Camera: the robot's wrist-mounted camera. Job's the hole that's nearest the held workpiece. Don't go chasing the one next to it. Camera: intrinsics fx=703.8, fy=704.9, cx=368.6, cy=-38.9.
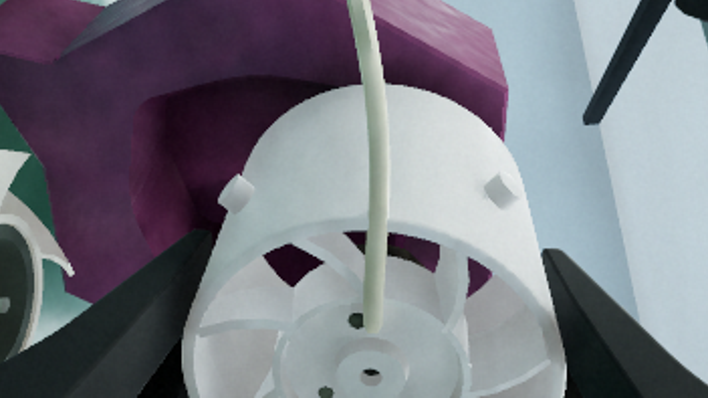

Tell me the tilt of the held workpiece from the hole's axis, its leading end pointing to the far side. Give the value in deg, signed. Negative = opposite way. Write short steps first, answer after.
Leading end at (381, 212)
30 mm back along its center line: (372, 357)
If it were straight, that would be at (375, 363)
The difference has a component of 5.6 px to the near side
At about 5.56 px/mm, that's 5.6 / 5.56 = 1.0 mm
Its rear end leans asin(1.0 / 30) = 2° that way, so its leading end points to the far side
=> 2

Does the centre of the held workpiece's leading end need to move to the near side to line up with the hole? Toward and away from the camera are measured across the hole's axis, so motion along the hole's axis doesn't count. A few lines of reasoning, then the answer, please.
Leading end at (381, 212), hole at (269, 200)
Gap along the axis ≈ 5.4 mm
Pushed straight in, it lands at (381, 192)
Its miss has a component of 24.3 px to the near side
Scale that way ≈ 4.5 px/mm
Offset = 24.3 / 4.5 = 5.4 mm
=> no
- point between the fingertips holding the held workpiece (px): (374, 271)
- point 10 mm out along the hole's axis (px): (259, 239)
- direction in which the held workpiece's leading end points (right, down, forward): [0.06, -0.31, 0.95]
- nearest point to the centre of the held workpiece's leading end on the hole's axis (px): (264, 220)
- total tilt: 2°
